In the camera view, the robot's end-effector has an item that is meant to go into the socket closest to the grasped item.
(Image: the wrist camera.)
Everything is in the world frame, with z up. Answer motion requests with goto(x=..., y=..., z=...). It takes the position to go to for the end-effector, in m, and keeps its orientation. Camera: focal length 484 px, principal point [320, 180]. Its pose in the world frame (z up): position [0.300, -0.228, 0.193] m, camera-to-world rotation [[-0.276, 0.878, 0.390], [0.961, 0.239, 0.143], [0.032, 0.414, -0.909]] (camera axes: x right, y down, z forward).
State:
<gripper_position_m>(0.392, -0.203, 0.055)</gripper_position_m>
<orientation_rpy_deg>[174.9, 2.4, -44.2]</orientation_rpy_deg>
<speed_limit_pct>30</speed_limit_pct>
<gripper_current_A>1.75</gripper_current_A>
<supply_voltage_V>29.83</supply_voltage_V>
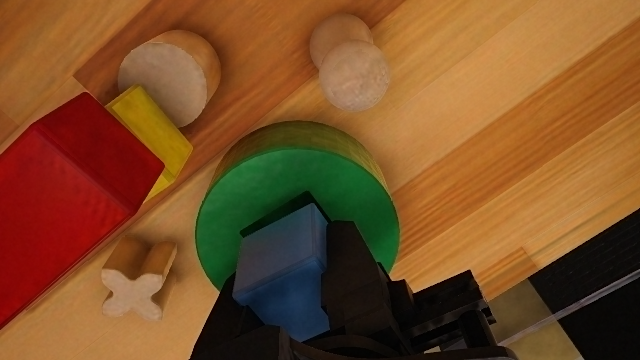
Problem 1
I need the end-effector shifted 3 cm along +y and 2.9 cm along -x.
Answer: goto(x=0.363, y=-0.173, z=0.055)
